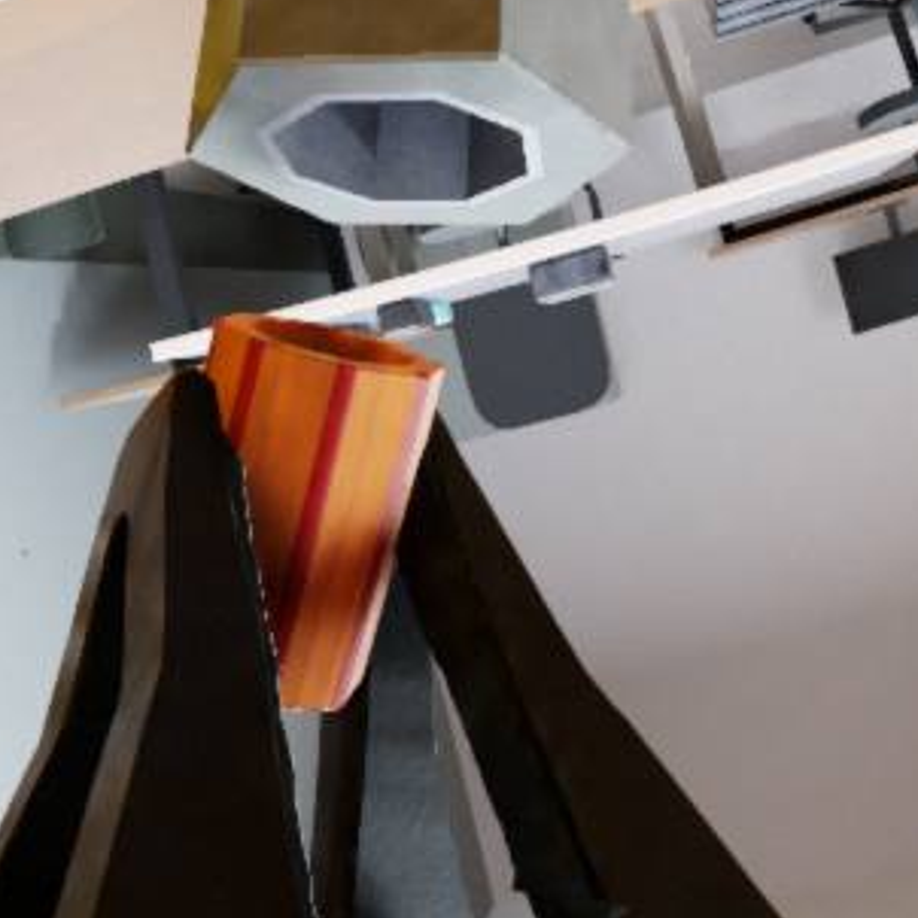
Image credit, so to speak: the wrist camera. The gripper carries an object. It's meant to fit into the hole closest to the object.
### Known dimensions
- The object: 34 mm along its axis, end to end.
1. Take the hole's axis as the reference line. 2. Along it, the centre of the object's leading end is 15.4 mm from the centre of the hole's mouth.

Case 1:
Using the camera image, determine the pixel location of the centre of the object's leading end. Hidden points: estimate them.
[332, 342]
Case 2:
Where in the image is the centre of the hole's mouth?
[402, 155]
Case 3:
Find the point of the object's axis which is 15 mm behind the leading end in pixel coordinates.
[296, 489]
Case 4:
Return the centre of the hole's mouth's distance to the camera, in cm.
11.1 cm
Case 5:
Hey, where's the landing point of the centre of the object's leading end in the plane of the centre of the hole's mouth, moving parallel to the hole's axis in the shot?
[345, 192]
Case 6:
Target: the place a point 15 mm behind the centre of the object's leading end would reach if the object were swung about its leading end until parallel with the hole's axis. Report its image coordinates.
[318, 498]
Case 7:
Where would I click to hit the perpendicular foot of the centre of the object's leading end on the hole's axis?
[390, 317]
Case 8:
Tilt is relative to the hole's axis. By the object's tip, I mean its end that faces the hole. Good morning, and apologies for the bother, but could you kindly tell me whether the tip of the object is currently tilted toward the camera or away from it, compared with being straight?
Toward
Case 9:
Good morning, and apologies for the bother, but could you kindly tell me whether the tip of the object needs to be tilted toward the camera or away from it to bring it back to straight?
Away
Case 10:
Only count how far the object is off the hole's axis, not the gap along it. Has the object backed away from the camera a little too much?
Yes
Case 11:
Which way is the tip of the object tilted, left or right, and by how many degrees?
Right, 8.7 degrees
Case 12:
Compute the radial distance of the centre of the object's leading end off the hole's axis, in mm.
11.5
